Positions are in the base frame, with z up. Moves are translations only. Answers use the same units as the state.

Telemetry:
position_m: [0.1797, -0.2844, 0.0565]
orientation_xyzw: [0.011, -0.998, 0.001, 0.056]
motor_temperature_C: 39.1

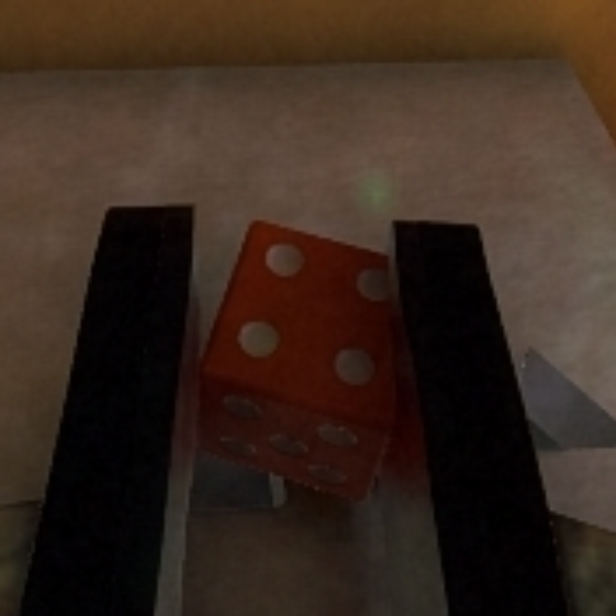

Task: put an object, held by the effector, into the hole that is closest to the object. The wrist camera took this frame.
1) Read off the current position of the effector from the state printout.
[0.1797, -0.2844, 0.0565]
